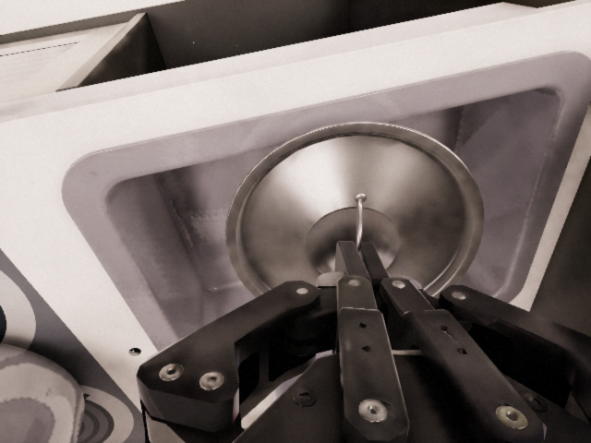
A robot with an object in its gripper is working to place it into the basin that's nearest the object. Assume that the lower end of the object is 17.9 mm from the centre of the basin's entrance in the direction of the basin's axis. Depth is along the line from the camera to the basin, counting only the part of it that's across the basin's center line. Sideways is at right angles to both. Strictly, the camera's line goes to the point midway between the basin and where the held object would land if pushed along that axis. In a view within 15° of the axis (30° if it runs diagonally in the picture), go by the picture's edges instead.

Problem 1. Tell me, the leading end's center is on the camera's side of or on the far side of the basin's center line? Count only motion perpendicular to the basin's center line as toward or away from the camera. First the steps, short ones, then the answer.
Leading end at (350, 235), basin at (350, 257)
Gap along the axis ≈ 17.9 mm
Pushed straight in, it lands at (339, 214)
Its miss has a component of 42.9 px towards the camera
Scale that way ≈ 1.32 px/mm
Offset = 42.9 / 1.32 = 32.5 mm
So: camera's side
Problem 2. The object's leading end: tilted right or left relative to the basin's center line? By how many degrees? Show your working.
Leading end at (350, 235)
10 mm back along its center line: (352, 247)
If it were straight, that would be at (356, 248)
The difference has a component of 3.8 px left
At about 2.14 px/mm, that's 3.8 / 2.14 = 1.8 mm
Its back end leans asin(1.8 / 10) = 10° that way, so its leading end points right
So: right, 10 degrees
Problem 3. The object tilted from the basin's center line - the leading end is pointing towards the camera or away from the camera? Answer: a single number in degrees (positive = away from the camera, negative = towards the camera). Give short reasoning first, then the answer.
Leading end at (350, 235)
10 mm back along its center line: (352, 247)
If it were straight, that would be at (356, 248)
The difference has a component of 1.9 px towards the camera
At about 1.51 px/mm, that's 1.9 / 1.51 = 1.3 mm
Its back end leans asin(1.3 / 10) = 7° that way, so its leading end points away from the camera
So: 7
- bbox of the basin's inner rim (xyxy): [89, 81, 570, 377]
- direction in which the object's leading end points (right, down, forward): [0.02, -0.56, 0.83]
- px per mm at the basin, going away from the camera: 1.2
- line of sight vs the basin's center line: 46 degrees
